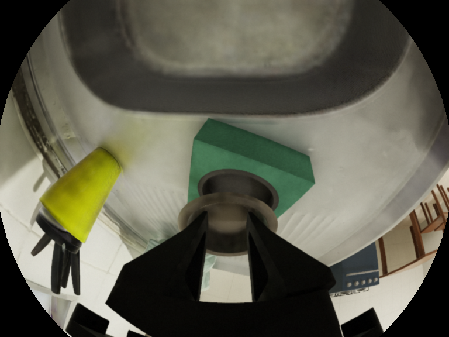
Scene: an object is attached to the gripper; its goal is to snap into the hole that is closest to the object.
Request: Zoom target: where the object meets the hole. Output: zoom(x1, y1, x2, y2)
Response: zoom(180, 140, 330, 290)
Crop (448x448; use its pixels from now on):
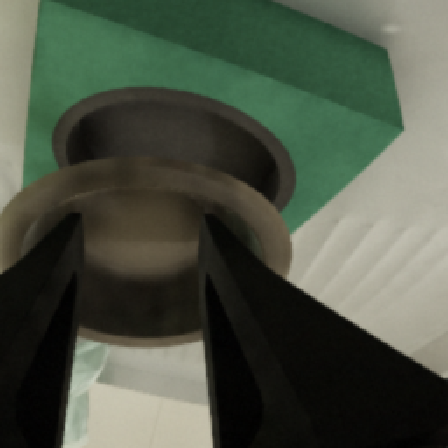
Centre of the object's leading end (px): (143, 223)
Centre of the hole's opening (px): (170, 176)
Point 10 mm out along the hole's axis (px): (161, 210)
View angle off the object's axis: 46°
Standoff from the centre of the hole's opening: 10 mm
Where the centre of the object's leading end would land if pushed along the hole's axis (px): (151, 192)
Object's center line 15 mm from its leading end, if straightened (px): (128, 276)

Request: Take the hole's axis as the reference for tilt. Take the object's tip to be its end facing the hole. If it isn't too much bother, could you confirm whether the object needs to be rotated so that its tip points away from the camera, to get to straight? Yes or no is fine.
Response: No

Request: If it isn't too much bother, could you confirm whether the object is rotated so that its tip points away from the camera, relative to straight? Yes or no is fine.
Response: Yes

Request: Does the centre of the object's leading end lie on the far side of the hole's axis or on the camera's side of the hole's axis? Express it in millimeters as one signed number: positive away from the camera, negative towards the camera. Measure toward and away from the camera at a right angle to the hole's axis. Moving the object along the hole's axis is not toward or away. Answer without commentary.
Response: 10

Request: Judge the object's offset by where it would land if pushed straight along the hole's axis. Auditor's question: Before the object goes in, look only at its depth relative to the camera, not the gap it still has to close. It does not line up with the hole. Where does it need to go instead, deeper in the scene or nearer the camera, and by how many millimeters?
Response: Nearer the camera, 10 mm

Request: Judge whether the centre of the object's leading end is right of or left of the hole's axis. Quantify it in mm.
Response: Left, 4 mm

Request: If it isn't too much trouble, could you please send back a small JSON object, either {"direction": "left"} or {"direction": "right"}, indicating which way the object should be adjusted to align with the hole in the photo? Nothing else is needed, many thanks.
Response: {"direction": "right"}

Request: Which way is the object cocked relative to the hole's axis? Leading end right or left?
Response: Left

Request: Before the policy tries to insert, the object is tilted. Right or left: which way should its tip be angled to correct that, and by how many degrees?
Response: Right, 9 degrees
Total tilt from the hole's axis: 20°
